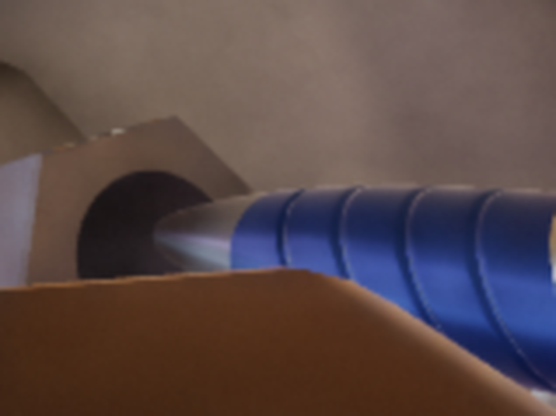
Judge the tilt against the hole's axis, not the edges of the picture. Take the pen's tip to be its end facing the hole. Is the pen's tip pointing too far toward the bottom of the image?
No
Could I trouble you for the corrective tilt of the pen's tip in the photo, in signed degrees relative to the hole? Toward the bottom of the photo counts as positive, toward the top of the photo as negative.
+13°
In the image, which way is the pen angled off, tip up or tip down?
Tip up
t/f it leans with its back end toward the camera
true
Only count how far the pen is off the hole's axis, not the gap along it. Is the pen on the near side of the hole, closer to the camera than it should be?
No
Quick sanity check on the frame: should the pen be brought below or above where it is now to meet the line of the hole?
Below
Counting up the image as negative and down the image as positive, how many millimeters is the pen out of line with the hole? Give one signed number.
-1.7 mm
